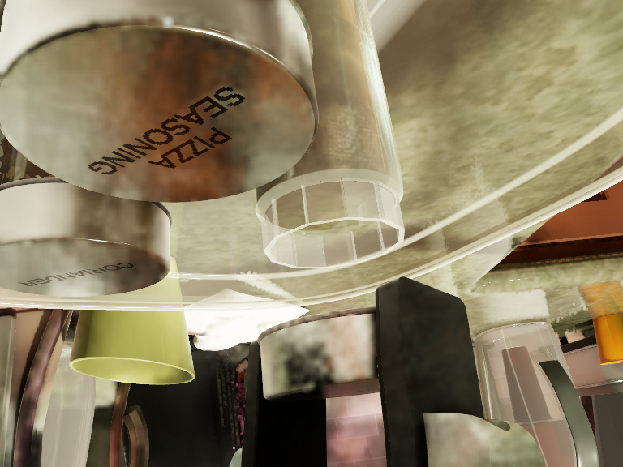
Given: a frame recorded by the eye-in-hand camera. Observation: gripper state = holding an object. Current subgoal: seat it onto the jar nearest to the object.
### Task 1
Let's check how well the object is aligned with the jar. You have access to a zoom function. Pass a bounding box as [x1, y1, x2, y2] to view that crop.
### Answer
[210, 170, 470, 430]
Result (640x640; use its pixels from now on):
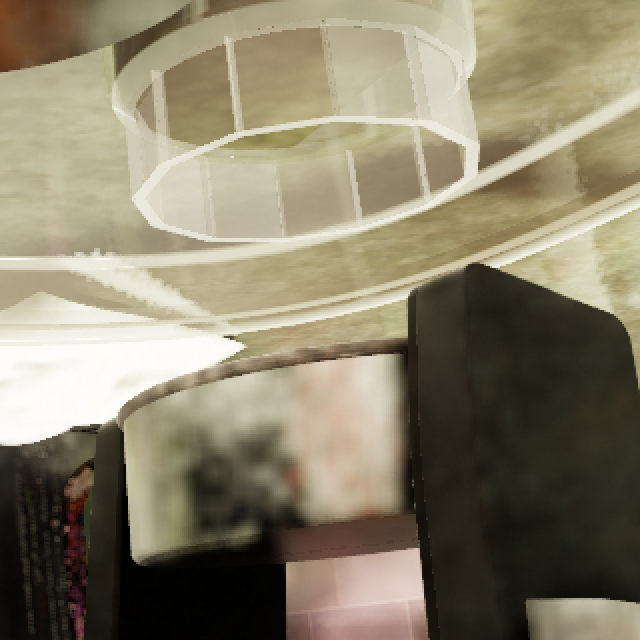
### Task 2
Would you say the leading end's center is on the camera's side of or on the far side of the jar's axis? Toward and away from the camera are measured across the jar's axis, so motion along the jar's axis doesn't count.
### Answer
camera's side
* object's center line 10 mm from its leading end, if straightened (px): (357, 496)
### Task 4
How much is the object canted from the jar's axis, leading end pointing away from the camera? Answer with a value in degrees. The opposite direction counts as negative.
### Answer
1
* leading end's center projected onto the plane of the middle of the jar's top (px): (311, 180)
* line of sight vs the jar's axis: 70 degrees
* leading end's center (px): (342, 393)
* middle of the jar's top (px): (307, 187)
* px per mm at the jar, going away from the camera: 3.1
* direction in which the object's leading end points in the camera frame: [-0.10, -0.92, 0.38]
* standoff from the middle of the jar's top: 23 mm
